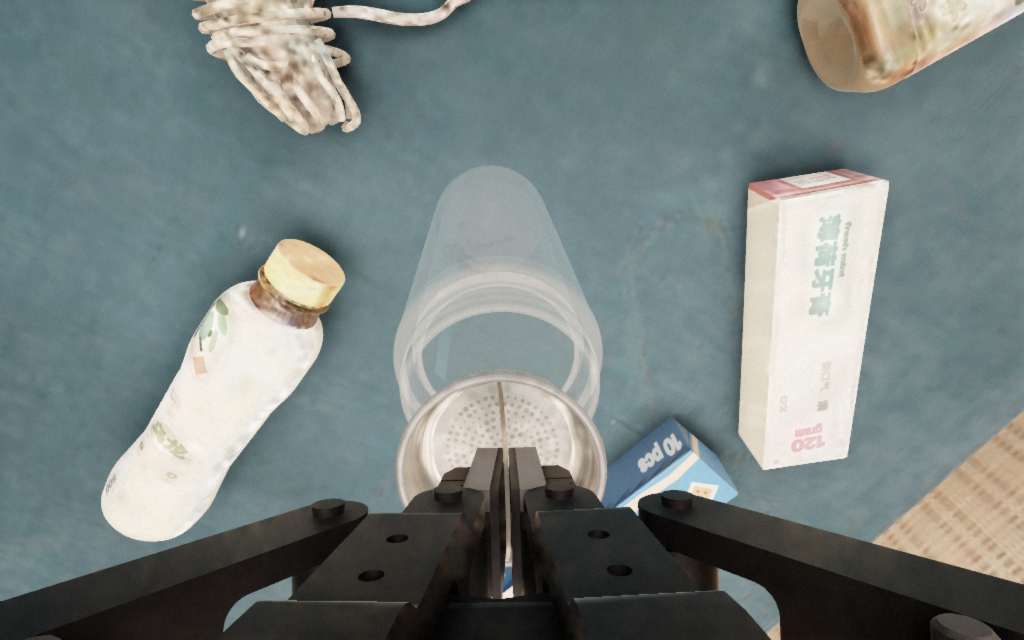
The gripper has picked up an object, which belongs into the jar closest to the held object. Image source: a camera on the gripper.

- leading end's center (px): (502, 447)
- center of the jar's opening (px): (501, 396)
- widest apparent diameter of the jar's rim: 183 px
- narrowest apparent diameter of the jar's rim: 154 px
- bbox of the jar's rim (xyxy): [408, 313, 591, 467]
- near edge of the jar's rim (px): (496, 312)
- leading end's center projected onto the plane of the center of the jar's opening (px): (500, 414)
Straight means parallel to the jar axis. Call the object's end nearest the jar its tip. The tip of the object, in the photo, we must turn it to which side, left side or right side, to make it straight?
left
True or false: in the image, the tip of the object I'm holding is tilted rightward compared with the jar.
True
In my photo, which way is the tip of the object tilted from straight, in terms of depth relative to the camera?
Away from the camera
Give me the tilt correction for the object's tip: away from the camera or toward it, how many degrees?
Toward the camera, 13°
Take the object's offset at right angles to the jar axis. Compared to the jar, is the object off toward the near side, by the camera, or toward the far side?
Toward the far side, 6.4 mm.
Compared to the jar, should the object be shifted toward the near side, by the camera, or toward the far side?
Toward the near side, 6.4 mm.
